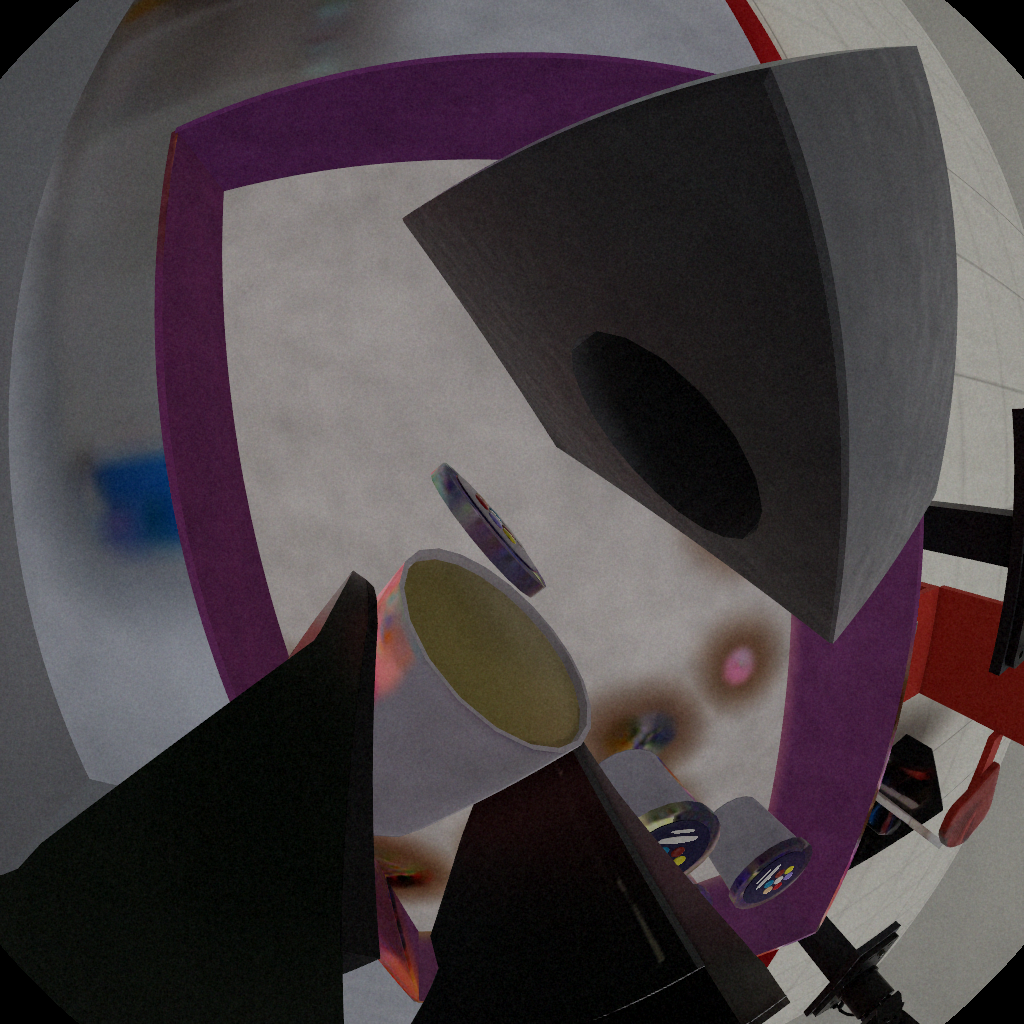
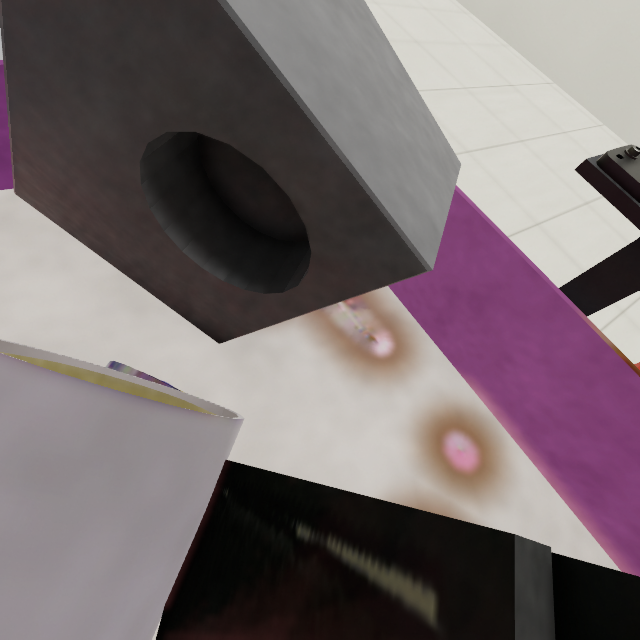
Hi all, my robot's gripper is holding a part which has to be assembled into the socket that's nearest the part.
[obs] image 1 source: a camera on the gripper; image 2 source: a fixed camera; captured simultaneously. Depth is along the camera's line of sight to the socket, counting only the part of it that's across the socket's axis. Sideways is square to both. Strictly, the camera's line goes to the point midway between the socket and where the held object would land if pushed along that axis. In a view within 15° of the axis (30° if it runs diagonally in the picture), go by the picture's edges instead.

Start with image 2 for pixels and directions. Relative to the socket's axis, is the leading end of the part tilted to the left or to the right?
Left
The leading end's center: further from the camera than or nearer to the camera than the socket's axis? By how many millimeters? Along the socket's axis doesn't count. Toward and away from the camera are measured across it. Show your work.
Image 2: leading end at (126, 380), socket at (225, 229)
Image 1: leading end at (504, 642), socket at (659, 441)
Let g be the gap along the axis, d the offset away from image 2's camera, and s the offset to the right in image 2
s ≈ 3.8 mm
In image 2 it looks 31.8 mm out along the axis: 0.81 g + 0.59 d - 0.01 s = 31.8
In image 1 it looks 8.4 mm across the axis (down is positive): -0.62 d + 0.79 s = 8.4
Solving: g = 45.6 mm, d = -8.7 mm
=> 8.7 mm nearer
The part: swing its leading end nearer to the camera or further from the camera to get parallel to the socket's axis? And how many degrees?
12 degrees further
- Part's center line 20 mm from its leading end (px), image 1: (435, 701)
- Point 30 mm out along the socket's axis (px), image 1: (542, 545)
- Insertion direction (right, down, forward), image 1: [0.76, -0.65, 0.04]
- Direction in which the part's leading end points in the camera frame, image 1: [0.67, -0.69, -0.25]
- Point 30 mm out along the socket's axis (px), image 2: (154, 312)
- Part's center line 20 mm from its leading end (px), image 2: (68, 499)
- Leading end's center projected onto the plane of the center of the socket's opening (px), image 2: (250, 223)
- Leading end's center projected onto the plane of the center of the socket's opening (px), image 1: (696, 470)
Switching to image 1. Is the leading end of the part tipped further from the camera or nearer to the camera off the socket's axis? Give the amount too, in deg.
17 degrees nearer
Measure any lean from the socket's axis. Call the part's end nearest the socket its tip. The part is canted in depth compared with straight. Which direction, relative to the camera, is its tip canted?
Toward the camera
